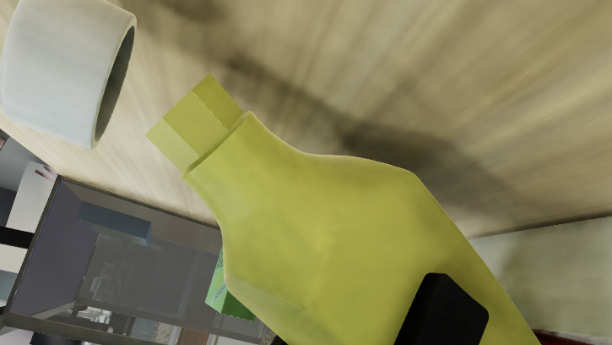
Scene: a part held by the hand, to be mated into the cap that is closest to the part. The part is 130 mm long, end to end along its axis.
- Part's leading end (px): (177,103)
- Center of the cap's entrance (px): (114,85)
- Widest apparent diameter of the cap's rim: 122 px
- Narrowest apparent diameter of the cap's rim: 17 px
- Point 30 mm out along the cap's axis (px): (256,144)
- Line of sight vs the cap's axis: 83°
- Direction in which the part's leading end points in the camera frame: [-0.64, -0.67, -0.38]
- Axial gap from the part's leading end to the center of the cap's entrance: 12 mm
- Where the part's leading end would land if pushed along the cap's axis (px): (124,81)
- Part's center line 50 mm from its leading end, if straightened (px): (355,180)
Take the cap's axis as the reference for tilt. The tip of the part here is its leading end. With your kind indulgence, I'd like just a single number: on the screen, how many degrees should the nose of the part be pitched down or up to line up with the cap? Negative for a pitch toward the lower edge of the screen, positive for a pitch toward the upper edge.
-25°
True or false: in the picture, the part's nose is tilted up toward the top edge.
True
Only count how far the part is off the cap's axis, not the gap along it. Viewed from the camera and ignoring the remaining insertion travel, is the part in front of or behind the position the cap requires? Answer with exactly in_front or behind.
behind
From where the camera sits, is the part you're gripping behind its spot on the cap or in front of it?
Behind
